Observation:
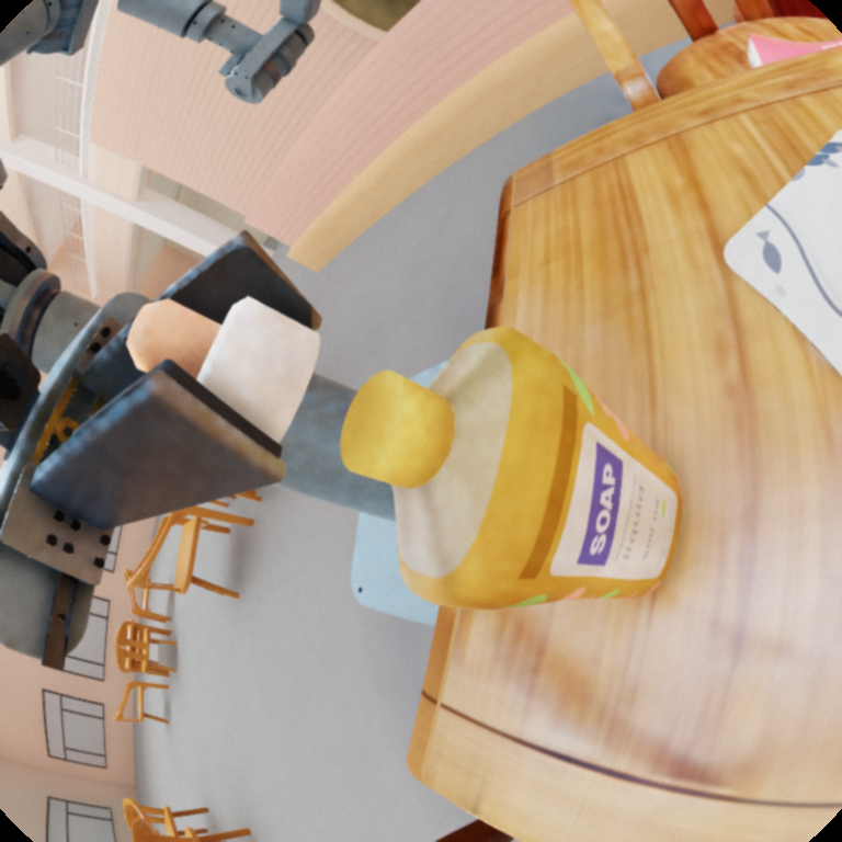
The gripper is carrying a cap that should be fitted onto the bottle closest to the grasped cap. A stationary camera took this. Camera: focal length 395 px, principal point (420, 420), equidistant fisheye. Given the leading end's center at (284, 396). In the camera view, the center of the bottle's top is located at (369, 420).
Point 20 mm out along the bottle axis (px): (291, 388)
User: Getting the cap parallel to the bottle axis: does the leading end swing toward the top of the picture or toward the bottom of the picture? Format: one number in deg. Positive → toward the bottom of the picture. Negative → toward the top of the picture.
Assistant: -2.4
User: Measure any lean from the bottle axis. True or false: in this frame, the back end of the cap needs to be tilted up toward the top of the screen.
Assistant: False
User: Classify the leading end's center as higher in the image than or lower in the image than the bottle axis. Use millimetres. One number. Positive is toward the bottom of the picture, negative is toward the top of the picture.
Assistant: 2.2
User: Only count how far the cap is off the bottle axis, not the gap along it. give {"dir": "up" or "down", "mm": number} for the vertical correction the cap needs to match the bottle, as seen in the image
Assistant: {"dir": "up", "mm": 2.2}
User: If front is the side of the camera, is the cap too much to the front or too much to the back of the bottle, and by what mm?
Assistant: Too much to the back, 4.9 mm.
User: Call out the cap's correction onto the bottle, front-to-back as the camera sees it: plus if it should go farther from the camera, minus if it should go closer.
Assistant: -4.9 mm
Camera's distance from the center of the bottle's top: 9.1 cm
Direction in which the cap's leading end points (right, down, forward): [0.76, 0.38, 0.52]
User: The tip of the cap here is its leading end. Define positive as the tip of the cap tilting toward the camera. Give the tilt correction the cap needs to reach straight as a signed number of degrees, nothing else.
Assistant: -4.5
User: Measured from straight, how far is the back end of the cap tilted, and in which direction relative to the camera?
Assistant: 4.5°, away from the camera
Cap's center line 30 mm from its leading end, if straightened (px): (157, 342)
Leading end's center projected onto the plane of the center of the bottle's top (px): (356, 425)
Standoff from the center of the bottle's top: 19.4 mm
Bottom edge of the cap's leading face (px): (256, 460)
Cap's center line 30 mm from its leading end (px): (161, 337)
